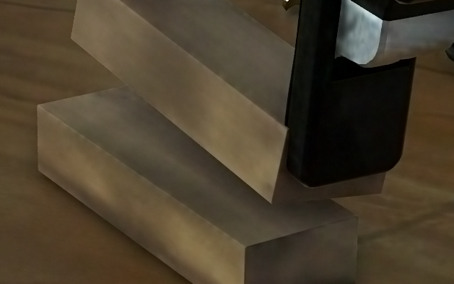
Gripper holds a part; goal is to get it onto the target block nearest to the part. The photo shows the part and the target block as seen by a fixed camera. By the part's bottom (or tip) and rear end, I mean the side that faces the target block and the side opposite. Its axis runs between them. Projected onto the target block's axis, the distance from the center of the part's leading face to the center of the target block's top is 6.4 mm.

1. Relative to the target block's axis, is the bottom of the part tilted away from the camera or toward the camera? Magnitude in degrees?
0 deg
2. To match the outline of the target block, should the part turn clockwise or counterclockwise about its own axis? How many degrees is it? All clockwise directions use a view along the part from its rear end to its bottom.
counterclockwise, 1 deg
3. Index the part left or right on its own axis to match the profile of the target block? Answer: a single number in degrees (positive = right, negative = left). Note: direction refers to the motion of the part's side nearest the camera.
1
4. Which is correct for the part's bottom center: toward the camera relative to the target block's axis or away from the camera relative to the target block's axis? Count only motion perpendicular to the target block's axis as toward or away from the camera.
away
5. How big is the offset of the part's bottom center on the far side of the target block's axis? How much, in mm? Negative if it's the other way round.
6.8
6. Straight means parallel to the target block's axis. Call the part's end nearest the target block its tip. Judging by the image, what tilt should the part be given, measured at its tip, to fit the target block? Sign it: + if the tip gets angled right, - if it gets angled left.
10°
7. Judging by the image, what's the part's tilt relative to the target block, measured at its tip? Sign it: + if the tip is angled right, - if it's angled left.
-10°
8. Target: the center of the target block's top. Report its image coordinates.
(189, 157)
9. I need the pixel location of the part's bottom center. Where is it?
(218, 112)
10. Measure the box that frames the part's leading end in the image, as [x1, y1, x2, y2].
[69, 35, 381, 205]
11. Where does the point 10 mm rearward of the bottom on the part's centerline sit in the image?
(227, 64)
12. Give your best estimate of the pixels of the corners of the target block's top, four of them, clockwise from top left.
(34, 104), (143, 80), (361, 216), (244, 248)
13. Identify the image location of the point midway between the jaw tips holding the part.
(221, 121)
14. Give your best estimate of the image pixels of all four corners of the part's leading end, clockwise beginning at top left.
(69, 38), (173, 35), (381, 194), (271, 205)
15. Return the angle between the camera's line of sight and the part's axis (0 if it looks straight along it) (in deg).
68 deg
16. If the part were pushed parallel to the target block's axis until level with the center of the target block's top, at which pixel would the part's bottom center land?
(217, 143)
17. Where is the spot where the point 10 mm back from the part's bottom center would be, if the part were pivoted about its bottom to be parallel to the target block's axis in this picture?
(219, 63)
